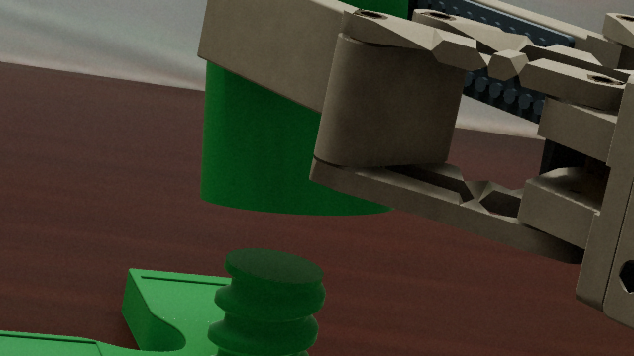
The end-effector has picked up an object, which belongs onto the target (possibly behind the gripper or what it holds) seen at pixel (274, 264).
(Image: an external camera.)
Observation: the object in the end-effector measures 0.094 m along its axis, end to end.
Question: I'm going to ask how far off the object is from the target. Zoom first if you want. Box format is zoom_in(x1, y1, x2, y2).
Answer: zoom_in(100, 50, 400, 350)
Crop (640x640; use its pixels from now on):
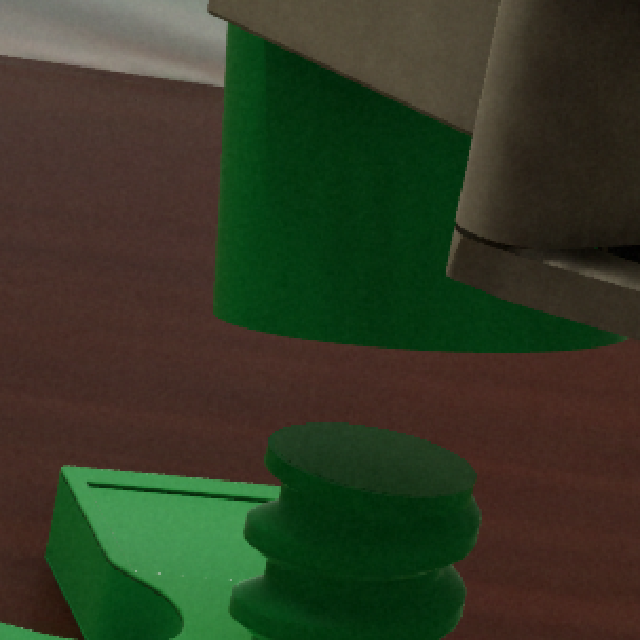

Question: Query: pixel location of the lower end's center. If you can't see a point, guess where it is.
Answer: [421, 321]

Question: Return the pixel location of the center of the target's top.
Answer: [372, 458]

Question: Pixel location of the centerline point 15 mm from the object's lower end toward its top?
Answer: [430, 173]

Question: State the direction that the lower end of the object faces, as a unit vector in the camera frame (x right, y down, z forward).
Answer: [-0.06, 0.99, 0.12]

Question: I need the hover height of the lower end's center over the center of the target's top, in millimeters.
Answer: 15.5 mm

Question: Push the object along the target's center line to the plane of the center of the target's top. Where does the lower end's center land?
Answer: [393, 466]

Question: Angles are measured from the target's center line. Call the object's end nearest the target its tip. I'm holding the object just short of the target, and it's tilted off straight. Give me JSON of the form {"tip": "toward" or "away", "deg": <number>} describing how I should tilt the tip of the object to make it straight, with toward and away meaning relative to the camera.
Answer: {"tip": "away", "deg": 8}

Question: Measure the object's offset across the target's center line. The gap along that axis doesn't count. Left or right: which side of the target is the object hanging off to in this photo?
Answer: right

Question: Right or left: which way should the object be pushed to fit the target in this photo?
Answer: It should be pushed to the left.

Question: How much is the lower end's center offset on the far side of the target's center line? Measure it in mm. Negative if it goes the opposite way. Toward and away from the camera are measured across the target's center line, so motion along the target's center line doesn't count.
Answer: -1.3

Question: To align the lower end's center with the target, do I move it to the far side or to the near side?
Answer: far side

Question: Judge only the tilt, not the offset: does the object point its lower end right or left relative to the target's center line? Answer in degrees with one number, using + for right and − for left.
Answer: 8

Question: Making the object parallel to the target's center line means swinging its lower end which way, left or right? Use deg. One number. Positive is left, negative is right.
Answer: 8

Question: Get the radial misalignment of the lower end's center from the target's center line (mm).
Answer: 2.6 mm
